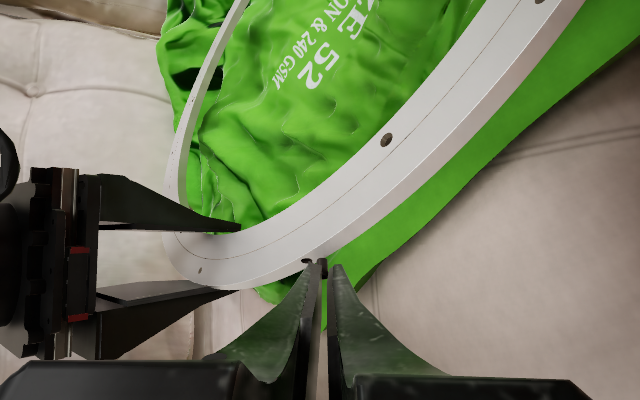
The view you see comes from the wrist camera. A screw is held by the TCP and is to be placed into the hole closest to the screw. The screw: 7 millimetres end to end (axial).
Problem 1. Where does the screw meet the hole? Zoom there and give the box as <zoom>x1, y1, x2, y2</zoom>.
<zoom>280, 210, 380, 310</zoom>
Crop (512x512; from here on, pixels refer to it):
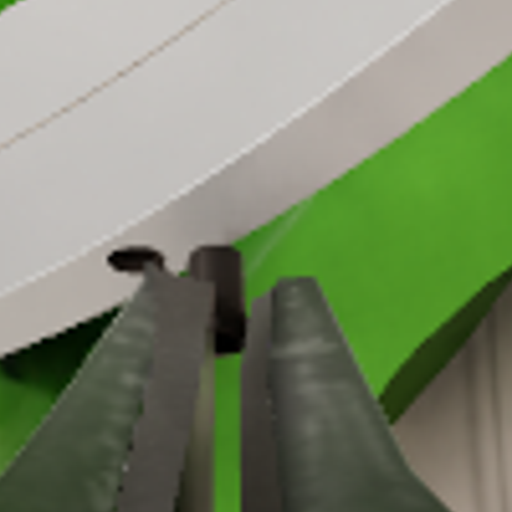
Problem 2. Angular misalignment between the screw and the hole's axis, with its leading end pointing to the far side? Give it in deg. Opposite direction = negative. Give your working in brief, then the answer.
Leading end at (215,259)
10 mm back along its center line: (218,379)
If it were straight, that would be at (216,386)
The difference has a component of 5.8 px to the near side
At about 6.02 px/mm, that's 5.8 / 6.02 = 1.0 mm
Its rear end leans asin(1.0 / 10) = 6° that way, so its leading end points to the far side
Final answer: 6
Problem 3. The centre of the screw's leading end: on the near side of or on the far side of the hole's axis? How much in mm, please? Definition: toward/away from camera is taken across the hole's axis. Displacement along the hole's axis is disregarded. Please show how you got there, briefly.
Leading end at (215,259), hole at (136,260)
Gap along the axis ≈ 1.8 mm
Pushed straight in, it lands at (214,237)
Its miss has a component of 22.6 px to the near side
Scale that way ≈ 6.36 px/mm
Offset = 22.6 / 6.36 = 3.6 mm
Final answer: 3.6 mm to the near side
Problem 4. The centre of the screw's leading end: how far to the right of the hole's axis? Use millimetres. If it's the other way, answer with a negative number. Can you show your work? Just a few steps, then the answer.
Leading end at (215,259), hole at (136,260)
Gap along the axis ≈ 1.8 mm
Pushed straight in, it lands at (214,237)
Its miss has a component of 77.9 px right
Scale that way ≈ 13.38 px/mm
Offset = 77.9 / 13.38 = 5.8 mm
Final answer: 5.8
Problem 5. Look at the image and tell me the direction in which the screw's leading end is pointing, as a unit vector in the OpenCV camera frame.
[-0.02, -0.75, 0.67]
